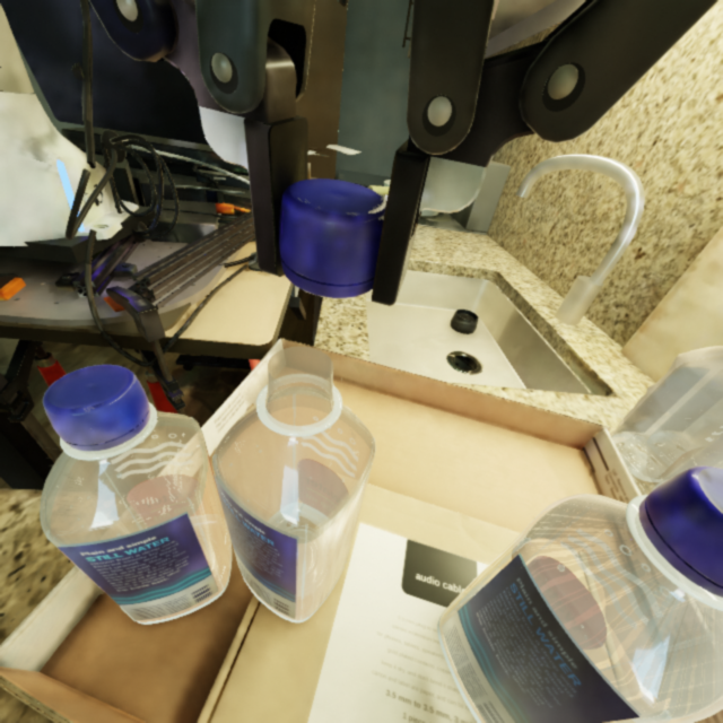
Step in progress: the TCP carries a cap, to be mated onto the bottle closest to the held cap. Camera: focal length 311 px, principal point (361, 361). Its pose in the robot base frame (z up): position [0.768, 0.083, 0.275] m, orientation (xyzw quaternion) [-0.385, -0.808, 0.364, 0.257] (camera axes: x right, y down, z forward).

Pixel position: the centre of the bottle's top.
(301, 364)

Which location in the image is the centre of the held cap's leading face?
(331, 271)

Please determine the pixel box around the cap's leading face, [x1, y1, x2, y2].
[282, 247, 379, 299]

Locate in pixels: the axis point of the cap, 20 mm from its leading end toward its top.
(338, 202)

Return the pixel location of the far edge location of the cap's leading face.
(331, 248)

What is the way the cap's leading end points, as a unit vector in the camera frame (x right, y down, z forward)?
[-0.15, 0.68, 0.71]

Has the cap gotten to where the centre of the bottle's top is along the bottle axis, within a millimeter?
No

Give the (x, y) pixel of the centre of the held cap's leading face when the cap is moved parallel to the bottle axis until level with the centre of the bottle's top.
(324, 358)

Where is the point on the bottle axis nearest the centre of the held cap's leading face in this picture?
(303, 273)

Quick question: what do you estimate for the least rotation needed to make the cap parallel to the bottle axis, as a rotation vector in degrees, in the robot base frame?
[6, -6, 0]

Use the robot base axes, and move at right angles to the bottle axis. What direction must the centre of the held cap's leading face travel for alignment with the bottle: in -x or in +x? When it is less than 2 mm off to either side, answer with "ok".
+x

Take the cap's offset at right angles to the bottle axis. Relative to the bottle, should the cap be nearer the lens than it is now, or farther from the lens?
Nearer

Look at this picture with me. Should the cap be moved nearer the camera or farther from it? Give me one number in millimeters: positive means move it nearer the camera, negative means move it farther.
+4.2 mm

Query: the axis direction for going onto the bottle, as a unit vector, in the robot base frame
[0.00, 0.00, -1.00]

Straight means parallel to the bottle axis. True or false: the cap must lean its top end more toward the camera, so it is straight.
False

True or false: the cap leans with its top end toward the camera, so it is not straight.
True

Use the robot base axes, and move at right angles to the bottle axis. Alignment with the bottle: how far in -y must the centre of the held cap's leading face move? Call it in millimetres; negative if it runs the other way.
3.6

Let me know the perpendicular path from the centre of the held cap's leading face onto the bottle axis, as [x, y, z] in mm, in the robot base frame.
[8.6, -3.6, 0.0]

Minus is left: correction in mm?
-8.3 mm

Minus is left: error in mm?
8.3 mm
